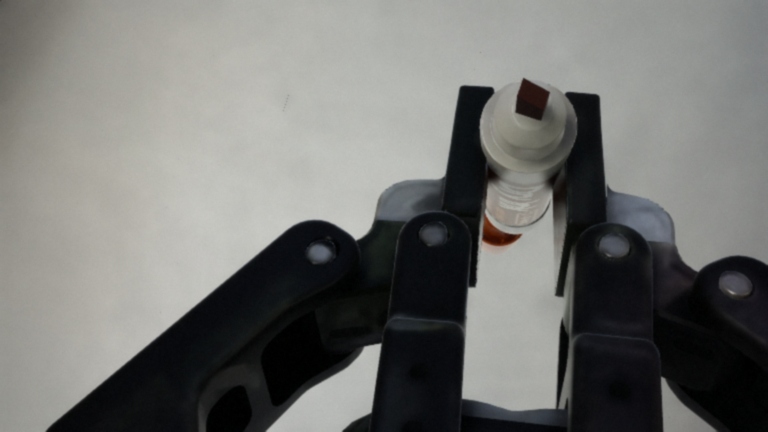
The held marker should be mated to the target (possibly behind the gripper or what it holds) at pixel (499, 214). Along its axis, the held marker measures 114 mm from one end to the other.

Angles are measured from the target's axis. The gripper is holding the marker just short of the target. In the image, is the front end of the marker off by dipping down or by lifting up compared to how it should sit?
up
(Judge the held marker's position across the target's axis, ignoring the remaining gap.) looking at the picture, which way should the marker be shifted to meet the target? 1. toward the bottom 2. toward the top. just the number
2
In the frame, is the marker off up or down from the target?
down
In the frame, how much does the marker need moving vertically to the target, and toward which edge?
2 mm, toward the top edge
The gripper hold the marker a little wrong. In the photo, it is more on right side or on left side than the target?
Right side
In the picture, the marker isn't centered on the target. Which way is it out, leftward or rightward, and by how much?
Rightward, 3 mm
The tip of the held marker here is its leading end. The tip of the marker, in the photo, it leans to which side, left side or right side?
right
